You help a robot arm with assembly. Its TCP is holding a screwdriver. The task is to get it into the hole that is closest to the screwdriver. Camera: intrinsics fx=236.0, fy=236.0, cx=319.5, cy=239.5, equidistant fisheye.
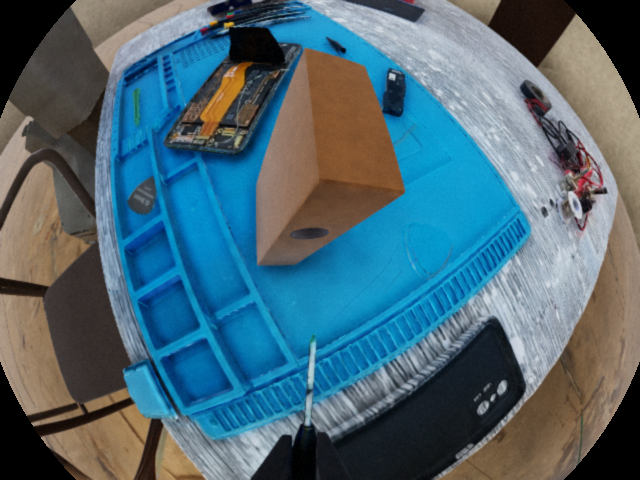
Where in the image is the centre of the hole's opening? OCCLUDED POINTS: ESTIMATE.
(309, 233)
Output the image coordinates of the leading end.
(313, 333)
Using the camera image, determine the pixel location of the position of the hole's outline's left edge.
(291, 235)
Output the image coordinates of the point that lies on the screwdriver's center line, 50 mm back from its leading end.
(304, 461)
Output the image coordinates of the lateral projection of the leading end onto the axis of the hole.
(318, 334)
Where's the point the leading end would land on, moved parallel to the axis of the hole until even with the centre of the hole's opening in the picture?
(305, 237)
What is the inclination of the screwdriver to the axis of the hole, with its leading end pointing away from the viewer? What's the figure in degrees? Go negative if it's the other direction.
7
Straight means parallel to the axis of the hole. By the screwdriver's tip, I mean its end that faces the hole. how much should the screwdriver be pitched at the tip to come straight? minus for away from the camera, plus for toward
+7°
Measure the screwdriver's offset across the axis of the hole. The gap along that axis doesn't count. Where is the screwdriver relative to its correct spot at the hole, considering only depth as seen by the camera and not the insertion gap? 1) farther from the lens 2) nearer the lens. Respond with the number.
1
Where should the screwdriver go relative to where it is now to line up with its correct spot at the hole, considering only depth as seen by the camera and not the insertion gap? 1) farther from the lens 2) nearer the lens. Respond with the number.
2
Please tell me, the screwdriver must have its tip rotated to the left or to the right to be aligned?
To the left.
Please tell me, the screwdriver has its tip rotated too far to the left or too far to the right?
Too far to the right.
